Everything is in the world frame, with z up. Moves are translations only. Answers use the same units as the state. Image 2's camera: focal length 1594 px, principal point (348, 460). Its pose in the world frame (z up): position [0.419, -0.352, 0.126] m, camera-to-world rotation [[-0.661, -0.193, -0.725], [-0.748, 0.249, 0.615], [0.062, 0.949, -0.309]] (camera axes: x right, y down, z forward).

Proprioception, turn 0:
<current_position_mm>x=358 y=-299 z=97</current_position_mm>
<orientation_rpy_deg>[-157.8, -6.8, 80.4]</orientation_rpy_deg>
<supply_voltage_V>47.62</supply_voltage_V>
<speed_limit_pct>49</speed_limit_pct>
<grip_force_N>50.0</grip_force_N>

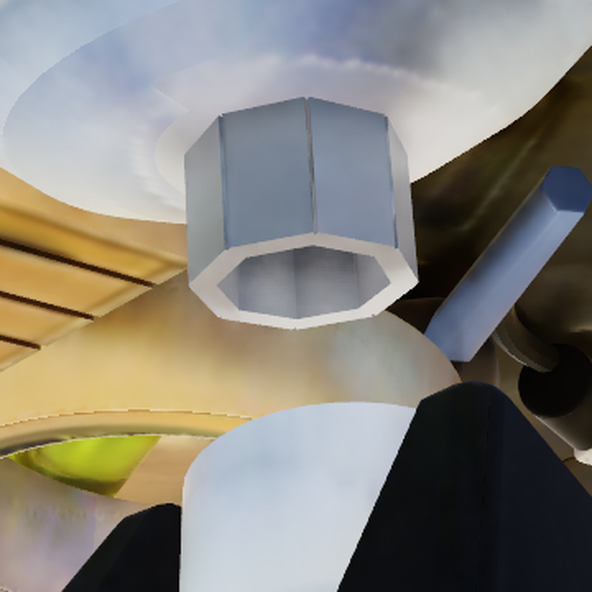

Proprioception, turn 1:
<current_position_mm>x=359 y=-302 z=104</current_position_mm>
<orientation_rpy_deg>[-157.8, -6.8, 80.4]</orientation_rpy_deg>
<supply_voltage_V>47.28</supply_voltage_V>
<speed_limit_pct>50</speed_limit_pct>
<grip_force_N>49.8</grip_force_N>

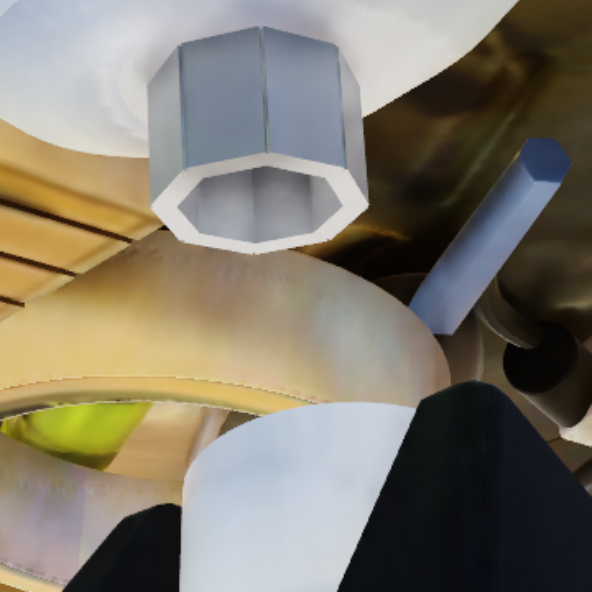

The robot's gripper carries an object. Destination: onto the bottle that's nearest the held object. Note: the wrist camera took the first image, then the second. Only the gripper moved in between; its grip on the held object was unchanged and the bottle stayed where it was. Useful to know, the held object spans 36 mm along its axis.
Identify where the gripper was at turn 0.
x=358 y=-299 z=97
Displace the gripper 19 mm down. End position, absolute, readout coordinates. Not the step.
x=359 y=-302 z=85
